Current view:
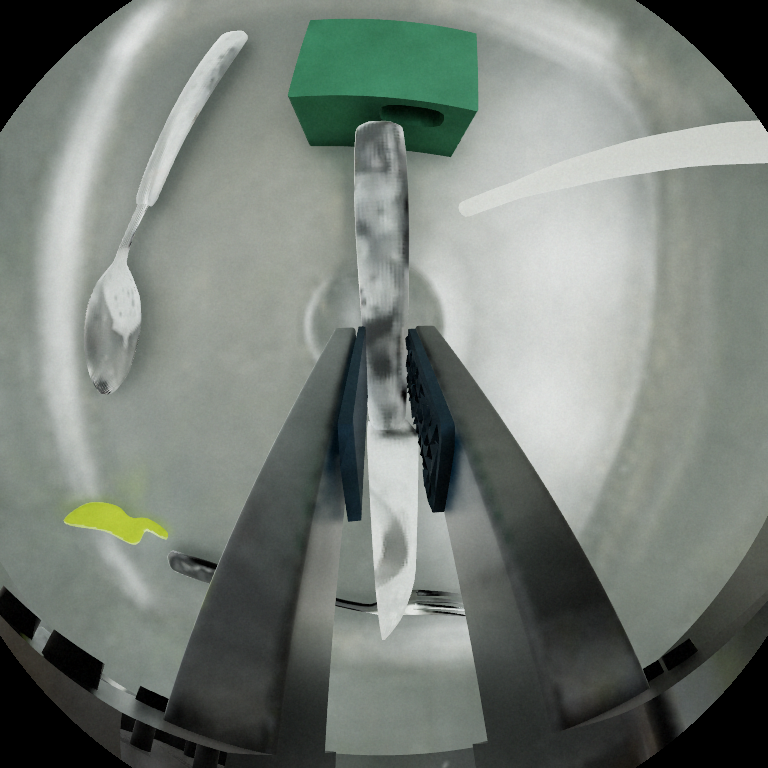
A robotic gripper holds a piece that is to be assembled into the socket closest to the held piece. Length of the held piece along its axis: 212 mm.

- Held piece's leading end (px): (379, 124)
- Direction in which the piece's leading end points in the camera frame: [-0.02, -0.98, -0.19]
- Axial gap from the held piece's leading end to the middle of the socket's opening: 3 mm
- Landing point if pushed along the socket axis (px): (380, 117)
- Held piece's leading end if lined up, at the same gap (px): (411, 123)
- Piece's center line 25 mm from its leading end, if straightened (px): (372, 188)

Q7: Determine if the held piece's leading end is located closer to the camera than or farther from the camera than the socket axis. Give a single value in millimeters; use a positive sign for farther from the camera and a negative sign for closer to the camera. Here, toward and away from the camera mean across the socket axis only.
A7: 3

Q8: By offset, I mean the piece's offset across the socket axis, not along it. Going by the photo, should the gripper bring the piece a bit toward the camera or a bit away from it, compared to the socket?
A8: A bit toward the camera, 3 mm.

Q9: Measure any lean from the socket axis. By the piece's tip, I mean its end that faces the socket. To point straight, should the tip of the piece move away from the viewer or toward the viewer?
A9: toward

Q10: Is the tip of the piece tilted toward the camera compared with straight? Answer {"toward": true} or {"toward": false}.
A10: {"toward": false}

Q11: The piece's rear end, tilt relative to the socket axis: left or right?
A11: Right
